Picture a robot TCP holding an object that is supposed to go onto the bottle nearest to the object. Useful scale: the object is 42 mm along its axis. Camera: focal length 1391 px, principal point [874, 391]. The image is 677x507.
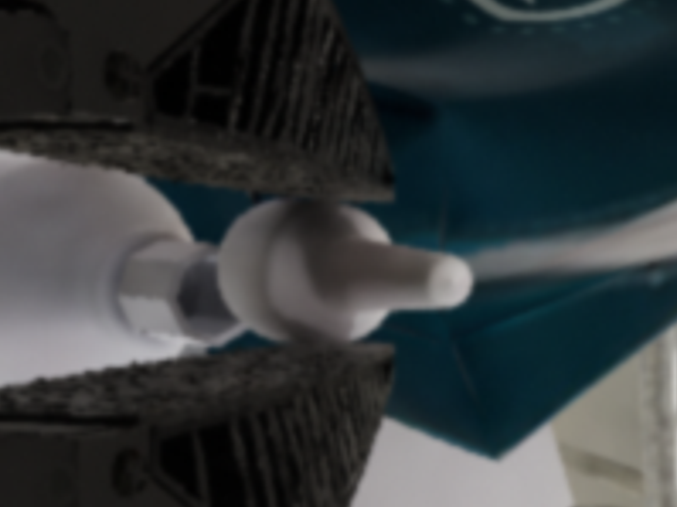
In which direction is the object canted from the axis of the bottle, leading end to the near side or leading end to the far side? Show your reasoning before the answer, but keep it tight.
Leading end at [286, 270]
30 mm back along its center line: [398, 277]
If it were straight, that would be at [445, 283]
The difference has a component of 41.9 px to the near side
At about 6.14 px/mm, that's 41.9 / 6.14 = 6.8 mm
Its tail end leans asin(6.8 / 30) = 13° that way, so its leading end points to the far side
So: far side
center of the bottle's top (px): [214, 295]
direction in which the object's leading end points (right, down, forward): [-0.74, -0.09, 0.66]
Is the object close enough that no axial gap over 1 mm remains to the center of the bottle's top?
no
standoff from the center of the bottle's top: 15.3 mm
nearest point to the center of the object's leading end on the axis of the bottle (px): [286, 302]
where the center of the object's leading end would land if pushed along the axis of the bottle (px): [213, 264]
